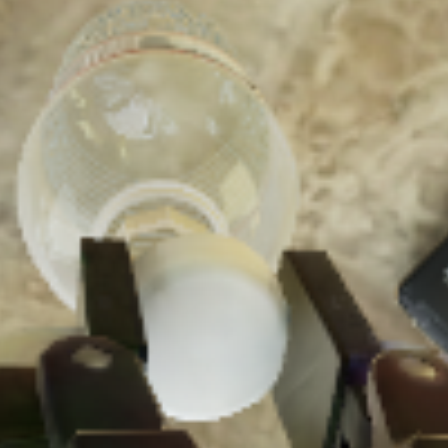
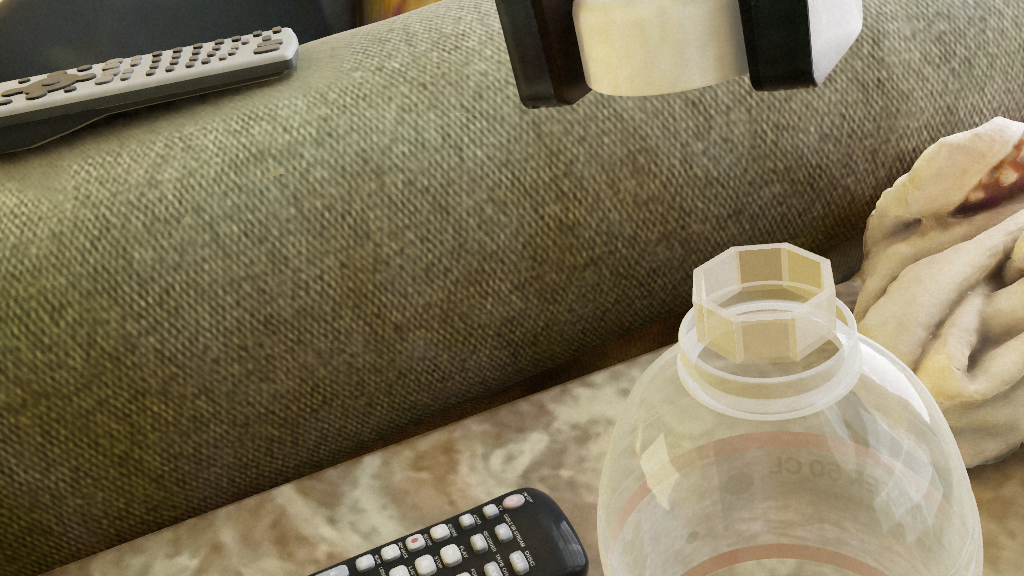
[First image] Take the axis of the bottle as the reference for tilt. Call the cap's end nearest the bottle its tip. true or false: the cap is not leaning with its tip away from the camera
true

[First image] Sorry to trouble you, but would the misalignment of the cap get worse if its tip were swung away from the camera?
No

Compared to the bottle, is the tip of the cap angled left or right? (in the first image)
Left.

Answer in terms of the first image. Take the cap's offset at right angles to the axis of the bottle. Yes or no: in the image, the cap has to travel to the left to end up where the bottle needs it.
Yes

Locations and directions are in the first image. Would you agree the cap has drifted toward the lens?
Yes

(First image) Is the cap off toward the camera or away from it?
toward
